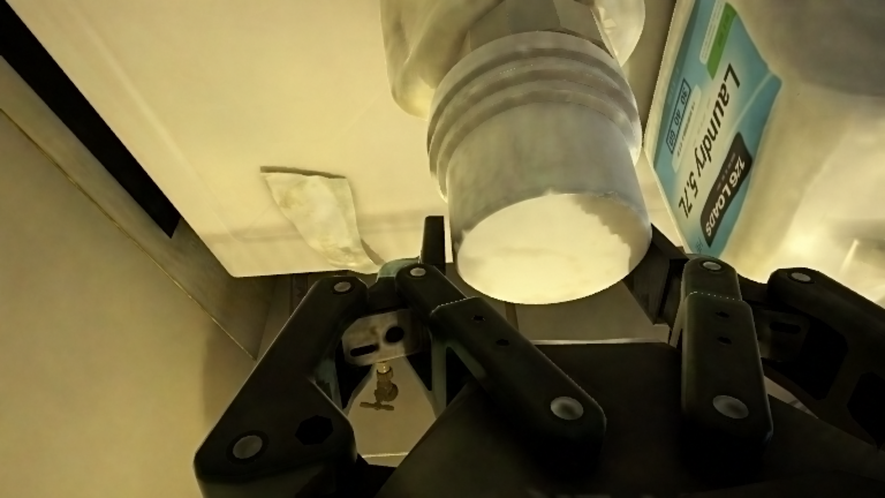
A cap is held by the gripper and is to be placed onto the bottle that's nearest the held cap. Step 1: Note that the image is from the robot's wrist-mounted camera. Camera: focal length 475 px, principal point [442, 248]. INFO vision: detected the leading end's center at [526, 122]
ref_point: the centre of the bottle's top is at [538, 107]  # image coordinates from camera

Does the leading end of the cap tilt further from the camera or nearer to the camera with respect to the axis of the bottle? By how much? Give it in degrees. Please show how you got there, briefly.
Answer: Leading end at [526, 122]
50 mm back along its center line: [544, 224]
If it were straight, that would be at [546, 224]
The difference has a component of 0.8 px nearer to the camera
At about 1.97 px/mm, that's 0.8 / 1.97 = 0.4 mm
Its rear end leans asin(0.4 / 50) = 0° that way
Answer: 0°
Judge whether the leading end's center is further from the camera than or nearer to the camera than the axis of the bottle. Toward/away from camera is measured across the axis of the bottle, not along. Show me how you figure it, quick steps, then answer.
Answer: Leading end at [526, 122], bottle at [538, 107]
Gap along the axis ≈ 11.3 mm
Pushed straight on, it lands at [522, 104]
Its miss has a component of 7.2 px nearer to the camera
Scale that way ≈ 2.06 px/mm
Offset = 7.2 / 2.06 = 3.5 mm
Answer: Nearer
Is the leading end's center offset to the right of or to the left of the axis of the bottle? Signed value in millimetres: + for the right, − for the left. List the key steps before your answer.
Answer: Leading end at [526, 122], bottle at [538, 107]
Gap along the axis ≈ 11.3 mm
Pushed straight on, it lands at [522, 104]
Its miss has a component of 14.2 px to the left
Scale that way ≈ 2.61 px/mm
Offset = 14.2 / 2.61 = 5.4 mm
Answer: -5.4
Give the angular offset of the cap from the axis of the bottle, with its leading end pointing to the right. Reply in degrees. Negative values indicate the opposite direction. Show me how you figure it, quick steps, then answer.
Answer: Leading end at [526, 122]
50 mm back along its center line: [544, 224]
If it were straight, that would be at [546, 224]
The difference has a component of 1.6 px to the left
At about 3.25 px/mm, that's 1.6 / 3.25 = 0.5 mm
Its rear end leans asin(0.5 / 50) = 1° that way, so its leading end points to the right
Answer: 1
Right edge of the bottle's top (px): [623, 84]
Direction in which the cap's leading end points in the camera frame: [-0.01, -0.80, 0.60]
